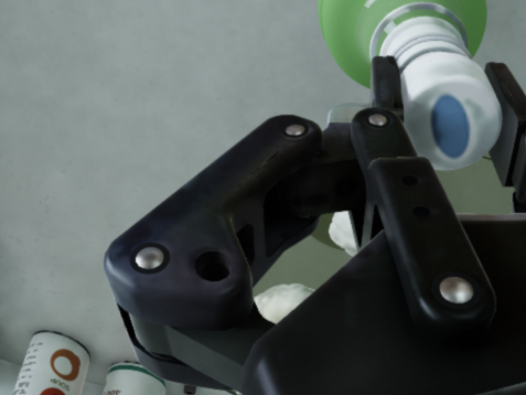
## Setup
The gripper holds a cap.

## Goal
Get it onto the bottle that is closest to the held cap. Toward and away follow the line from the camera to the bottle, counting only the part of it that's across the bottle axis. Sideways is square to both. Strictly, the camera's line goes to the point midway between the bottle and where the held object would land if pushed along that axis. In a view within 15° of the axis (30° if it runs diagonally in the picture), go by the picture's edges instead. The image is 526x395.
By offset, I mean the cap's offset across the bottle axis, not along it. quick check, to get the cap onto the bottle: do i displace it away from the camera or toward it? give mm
toward the camera, 3.1 mm

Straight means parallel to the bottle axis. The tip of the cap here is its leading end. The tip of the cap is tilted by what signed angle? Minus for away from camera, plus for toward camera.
-4.9°

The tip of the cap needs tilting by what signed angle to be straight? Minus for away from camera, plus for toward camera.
+4.9°

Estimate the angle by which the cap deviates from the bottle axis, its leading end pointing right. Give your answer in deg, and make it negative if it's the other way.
+3.0

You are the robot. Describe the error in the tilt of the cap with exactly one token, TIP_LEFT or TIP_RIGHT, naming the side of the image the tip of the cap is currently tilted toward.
TIP_RIGHT

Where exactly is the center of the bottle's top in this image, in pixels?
(434, 85)

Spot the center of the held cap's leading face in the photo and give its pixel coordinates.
(441, 98)

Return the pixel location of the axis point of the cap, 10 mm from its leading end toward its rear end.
(446, 115)

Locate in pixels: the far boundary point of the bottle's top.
(449, 117)

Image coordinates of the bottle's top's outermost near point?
(419, 50)

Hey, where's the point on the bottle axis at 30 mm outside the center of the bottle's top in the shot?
(460, 142)

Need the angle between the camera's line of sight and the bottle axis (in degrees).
32.0

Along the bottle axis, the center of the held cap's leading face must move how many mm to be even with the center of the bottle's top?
3.6 mm

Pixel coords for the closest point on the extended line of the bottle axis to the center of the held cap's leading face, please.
(437, 91)

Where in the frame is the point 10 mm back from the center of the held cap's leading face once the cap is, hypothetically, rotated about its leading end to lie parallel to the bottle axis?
(449, 116)

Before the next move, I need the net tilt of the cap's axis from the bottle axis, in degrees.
5.8
